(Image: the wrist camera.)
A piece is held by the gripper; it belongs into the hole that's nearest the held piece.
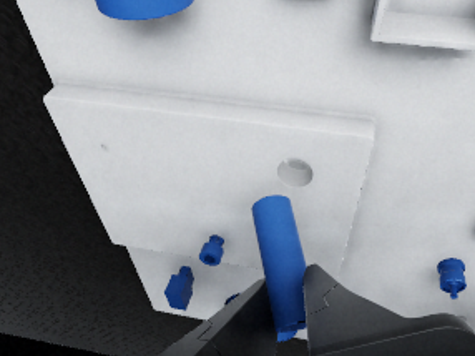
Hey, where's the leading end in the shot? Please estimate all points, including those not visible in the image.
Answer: [270, 204]
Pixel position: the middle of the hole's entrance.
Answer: [294, 173]
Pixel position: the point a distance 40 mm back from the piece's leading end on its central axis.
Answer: [292, 301]
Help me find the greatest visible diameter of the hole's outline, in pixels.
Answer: 36 px
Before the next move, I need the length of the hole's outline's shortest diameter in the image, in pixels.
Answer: 28 px
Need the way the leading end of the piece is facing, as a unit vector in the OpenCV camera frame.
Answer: [-0.19, -0.91, 0.36]
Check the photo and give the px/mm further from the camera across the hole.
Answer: 1.7
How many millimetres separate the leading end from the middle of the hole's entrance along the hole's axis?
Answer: 31 mm
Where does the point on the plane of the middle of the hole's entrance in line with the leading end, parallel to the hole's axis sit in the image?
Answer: [284, 156]
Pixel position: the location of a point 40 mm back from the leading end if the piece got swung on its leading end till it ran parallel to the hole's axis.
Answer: [246, 287]
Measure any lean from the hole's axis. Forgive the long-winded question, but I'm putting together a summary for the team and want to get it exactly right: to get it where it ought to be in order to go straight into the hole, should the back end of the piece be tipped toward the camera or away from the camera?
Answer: Toward
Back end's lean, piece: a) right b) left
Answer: a
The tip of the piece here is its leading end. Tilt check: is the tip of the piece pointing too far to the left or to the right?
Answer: left
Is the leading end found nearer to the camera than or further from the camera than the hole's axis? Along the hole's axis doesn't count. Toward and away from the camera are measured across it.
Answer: nearer
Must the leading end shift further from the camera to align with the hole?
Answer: yes
